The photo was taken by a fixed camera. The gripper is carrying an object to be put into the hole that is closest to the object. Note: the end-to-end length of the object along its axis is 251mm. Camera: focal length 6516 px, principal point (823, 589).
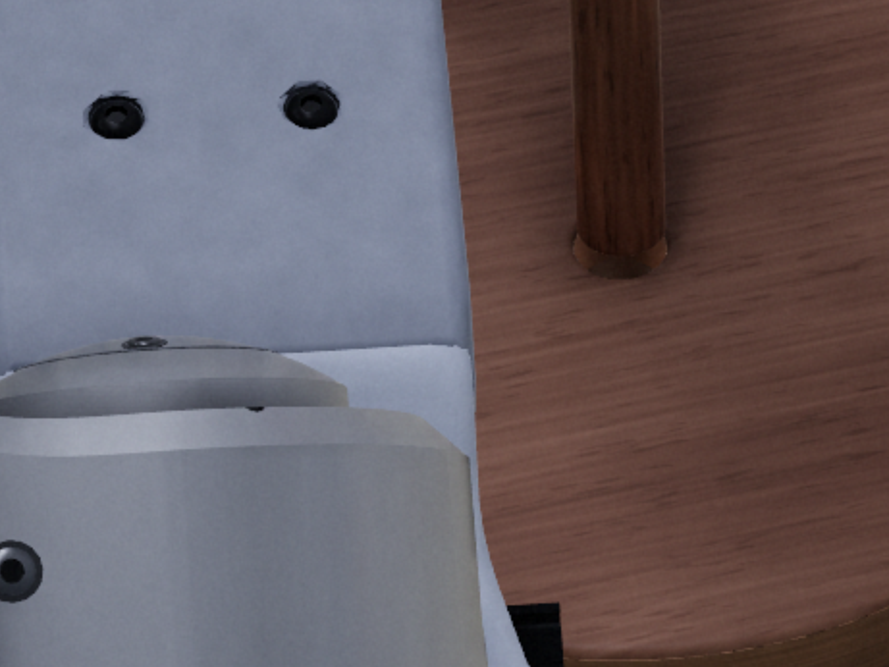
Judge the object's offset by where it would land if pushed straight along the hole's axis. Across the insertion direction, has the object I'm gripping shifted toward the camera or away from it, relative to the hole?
It has shifted toward the camera.
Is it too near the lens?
Yes
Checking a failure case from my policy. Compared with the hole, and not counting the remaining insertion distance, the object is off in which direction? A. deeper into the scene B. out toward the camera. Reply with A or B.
B
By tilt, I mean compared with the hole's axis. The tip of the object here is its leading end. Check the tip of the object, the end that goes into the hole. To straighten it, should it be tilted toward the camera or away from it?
Away from it
